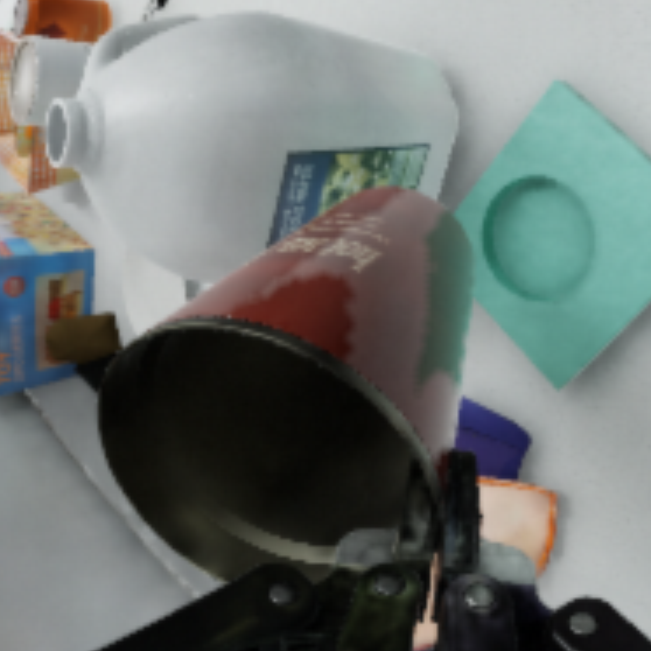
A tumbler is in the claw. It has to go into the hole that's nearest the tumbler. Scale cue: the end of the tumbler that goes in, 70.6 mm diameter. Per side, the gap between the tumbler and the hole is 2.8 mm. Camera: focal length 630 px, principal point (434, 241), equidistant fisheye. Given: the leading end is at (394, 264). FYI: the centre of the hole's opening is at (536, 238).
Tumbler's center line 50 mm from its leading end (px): (360, 318)
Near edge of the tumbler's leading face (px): (470, 240)
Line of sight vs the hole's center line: 25.6°
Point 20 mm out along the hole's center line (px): (521, 241)
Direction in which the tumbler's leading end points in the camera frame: [0.18, -0.34, 0.92]
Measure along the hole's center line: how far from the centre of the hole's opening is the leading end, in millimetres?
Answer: Can't tell exactly from this far: roughly 131 to 171 mm. A closer look would help.
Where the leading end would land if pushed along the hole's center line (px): (536, 237)
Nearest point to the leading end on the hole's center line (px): (393, 267)
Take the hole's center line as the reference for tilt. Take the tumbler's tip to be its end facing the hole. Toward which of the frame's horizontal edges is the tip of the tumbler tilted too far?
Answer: Toward the top edge
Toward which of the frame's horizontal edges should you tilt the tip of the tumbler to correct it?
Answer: Toward the bottom edge
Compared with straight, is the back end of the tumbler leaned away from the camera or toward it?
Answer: Toward the camera
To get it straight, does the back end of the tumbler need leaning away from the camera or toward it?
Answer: Away from the camera
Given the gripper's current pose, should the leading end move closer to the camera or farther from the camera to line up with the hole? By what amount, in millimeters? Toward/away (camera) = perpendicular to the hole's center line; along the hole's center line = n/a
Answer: Can't tell exactly from this view: somewhere between 4.0 mm closer and 7.0 mm farther. A closer look or another angle would help.
